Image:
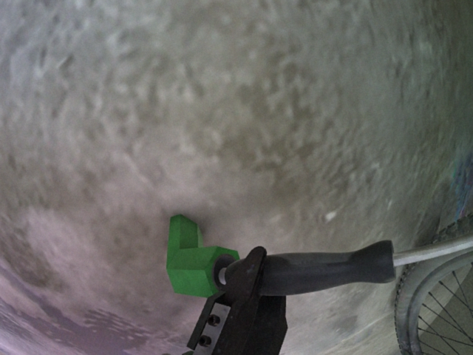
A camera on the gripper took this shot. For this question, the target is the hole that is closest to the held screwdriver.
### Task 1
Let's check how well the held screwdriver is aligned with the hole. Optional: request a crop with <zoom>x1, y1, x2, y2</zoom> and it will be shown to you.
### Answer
<zoom>170, 180, 330, 340</zoom>
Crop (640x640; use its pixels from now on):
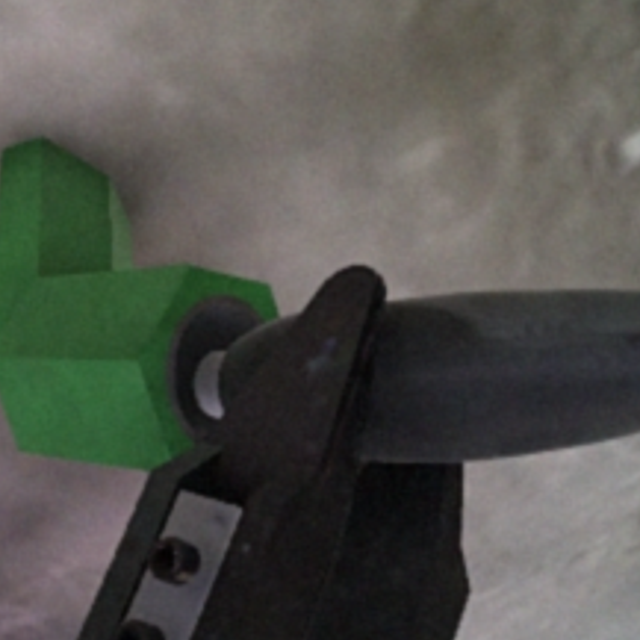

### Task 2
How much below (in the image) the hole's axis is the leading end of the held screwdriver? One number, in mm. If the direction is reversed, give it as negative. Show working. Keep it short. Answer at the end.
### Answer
Leading end at (215, 384), hole at (226, 374)
Gap along the axis ≈ 1.2 mm
Pushed straight in, it lands at (210, 384)
Its miss has a component of 10.5 px down in the image
Scale that way ≈ 6.26 px/mm
Offset = 10.5 / 6.26 = 1.7 mm
Answer: 1.7

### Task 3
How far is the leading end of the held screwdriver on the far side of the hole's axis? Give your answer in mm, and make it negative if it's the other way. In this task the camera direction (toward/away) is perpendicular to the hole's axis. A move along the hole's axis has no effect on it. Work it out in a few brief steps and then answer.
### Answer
Leading end at (215, 384), hole at (226, 374)
Gap along the axis ≈ 1.2 mm
Pushed straight in, it lands at (210, 384)
Its miss has a component of 16.1 px closer to the camera
Scale that way ≈ 4.48 px/mm
Offset = 16.1 / 4.48 = 3.6 mm
Answer: -3.6

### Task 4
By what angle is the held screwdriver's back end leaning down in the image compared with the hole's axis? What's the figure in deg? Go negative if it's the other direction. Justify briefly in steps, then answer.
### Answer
Leading end at (215, 384)
50 mm back along its center line: (513, 373)
If it were straight, that would be at (513, 374)
The difference has a component of 1.3 px up in the image
At about 8.01 px/mm, that's 1.3 / 8.01 = 0.2 mm
Its back end leans asin(0.2 / 50) = 0° that way
Answer: 0

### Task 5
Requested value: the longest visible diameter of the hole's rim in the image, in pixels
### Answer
140

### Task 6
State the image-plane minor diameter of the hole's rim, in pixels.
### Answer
99

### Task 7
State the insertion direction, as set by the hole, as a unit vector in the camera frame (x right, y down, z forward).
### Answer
[-0.75, 0.27, 0.60]

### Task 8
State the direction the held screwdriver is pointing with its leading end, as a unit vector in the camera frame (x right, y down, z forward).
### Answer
[-0.75, 0.28, 0.60]

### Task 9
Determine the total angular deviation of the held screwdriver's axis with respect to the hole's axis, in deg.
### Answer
0
